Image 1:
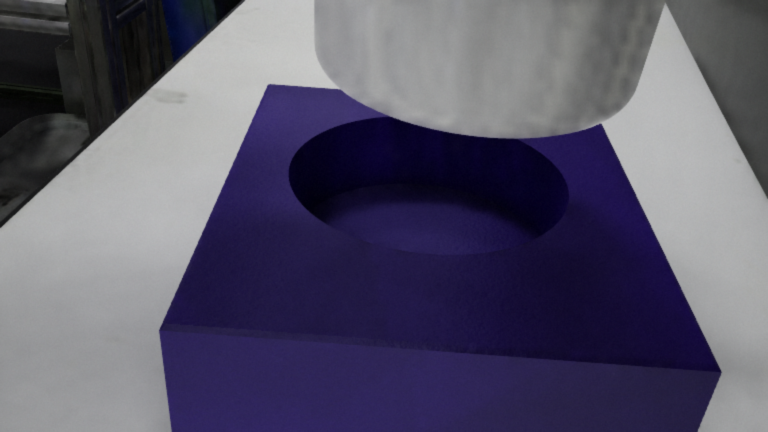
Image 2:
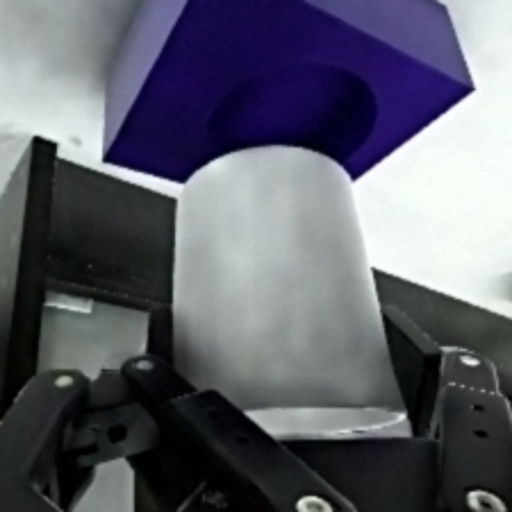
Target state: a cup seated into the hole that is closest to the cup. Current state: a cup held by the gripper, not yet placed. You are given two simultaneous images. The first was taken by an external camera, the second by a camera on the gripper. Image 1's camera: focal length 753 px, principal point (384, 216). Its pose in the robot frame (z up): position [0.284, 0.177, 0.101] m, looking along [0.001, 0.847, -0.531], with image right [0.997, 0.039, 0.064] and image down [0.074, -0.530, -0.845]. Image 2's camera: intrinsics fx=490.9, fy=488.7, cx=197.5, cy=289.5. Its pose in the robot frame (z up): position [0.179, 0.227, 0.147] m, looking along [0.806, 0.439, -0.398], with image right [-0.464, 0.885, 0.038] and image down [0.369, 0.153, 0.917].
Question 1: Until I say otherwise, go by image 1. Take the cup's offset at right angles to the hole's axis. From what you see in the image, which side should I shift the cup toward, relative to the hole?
The left
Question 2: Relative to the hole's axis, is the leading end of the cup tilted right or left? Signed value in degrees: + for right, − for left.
-1
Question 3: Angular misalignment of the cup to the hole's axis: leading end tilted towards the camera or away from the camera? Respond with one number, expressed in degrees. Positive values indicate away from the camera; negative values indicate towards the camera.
0
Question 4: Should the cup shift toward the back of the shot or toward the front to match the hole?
Toward the back
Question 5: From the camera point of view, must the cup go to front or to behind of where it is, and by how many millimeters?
To behind, 11.7 mm
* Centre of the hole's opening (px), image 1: (428, 174)
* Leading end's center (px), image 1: (470, 76)
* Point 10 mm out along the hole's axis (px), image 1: (432, 136)
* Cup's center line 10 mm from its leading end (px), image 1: (478, 28)
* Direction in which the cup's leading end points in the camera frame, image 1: [-0.09, 0.84, 0.54]
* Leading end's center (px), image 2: (262, 195)
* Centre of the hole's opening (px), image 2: (289, 132)
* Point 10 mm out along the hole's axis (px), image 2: (292, 152)
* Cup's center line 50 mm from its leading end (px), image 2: (273, 324)
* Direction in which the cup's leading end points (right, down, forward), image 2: [-0.02, -0.92, 0.38]
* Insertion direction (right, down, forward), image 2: [-0.04, -0.92, 0.40]
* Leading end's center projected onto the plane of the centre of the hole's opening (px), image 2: (255, 131)
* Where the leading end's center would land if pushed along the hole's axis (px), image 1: (454, 203)
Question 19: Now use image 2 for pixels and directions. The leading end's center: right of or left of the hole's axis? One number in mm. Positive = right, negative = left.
-12.9
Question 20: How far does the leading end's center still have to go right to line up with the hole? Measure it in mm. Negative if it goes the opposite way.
12.9
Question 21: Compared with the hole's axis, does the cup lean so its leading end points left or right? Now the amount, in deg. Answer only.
Right, 1°
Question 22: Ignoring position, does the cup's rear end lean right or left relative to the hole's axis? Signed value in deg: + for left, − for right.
1
